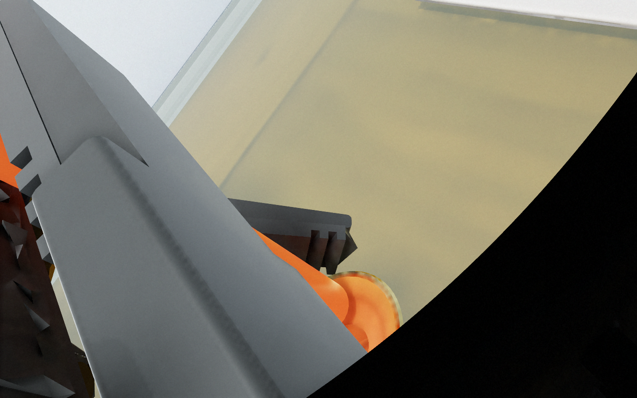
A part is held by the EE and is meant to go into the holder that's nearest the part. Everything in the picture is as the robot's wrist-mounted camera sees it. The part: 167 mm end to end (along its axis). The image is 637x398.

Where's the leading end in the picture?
(326, 307)
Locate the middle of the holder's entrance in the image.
(332, 343)
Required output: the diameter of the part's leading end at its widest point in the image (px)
52 px
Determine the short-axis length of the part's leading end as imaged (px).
45 px
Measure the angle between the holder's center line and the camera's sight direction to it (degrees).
42.5°
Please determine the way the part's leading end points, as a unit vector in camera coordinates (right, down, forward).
[0.43, 0.38, 0.82]
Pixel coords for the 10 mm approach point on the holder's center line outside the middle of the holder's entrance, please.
(303, 327)
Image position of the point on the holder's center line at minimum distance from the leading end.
(327, 340)
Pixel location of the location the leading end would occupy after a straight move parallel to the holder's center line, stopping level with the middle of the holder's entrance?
(331, 310)
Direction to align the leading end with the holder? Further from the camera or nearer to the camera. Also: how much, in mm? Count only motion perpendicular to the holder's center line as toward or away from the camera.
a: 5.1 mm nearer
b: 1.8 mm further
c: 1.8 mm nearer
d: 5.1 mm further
a
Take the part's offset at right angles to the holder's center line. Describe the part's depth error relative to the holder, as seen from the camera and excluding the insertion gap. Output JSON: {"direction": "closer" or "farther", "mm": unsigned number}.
{"direction": "farther", "mm": 5.1}
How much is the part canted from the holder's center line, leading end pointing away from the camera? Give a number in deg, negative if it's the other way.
16.1
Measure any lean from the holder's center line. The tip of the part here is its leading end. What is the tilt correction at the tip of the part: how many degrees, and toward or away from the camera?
16.1° toward the camera
